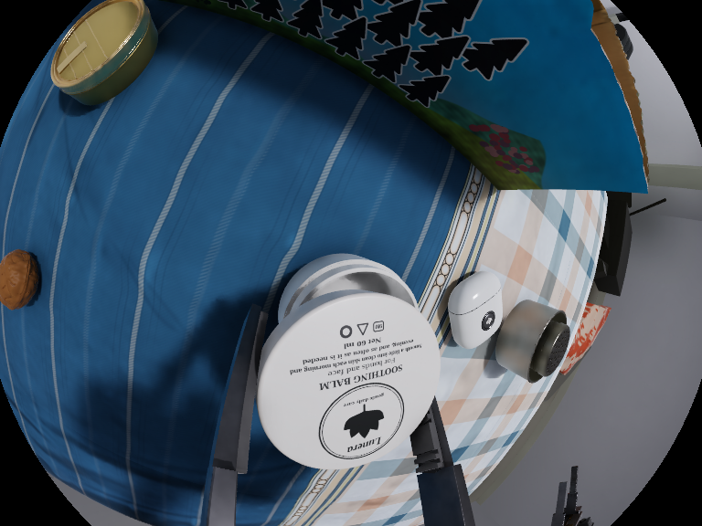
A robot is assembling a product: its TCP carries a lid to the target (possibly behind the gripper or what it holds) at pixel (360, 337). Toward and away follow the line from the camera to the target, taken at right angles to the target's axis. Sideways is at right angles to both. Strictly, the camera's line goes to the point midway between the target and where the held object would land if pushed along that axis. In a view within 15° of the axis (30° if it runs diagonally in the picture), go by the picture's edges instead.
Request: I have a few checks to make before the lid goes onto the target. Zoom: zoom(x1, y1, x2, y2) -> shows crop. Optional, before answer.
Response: zoom(160, 140, 520, 500)
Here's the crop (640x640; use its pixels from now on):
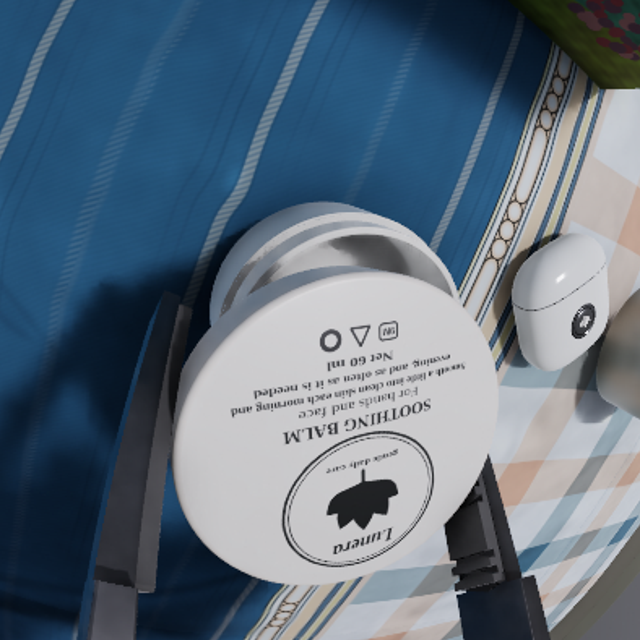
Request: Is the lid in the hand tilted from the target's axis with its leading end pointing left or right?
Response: Left
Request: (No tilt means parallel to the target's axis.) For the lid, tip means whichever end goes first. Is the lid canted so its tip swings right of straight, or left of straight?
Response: Left
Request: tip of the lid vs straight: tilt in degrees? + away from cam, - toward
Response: +6°
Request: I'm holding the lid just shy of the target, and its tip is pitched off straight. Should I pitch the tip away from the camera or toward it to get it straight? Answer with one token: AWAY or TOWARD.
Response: TOWARD
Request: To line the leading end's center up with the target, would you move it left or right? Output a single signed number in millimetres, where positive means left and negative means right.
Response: -14
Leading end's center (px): (336, 428)
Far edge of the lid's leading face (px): (409, 509)
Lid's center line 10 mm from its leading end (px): (358, 448)
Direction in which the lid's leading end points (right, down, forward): [-0.41, 0.01, 0.91]
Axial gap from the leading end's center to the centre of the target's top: 22 mm
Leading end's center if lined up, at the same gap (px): (394, 393)
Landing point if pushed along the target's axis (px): (307, 379)
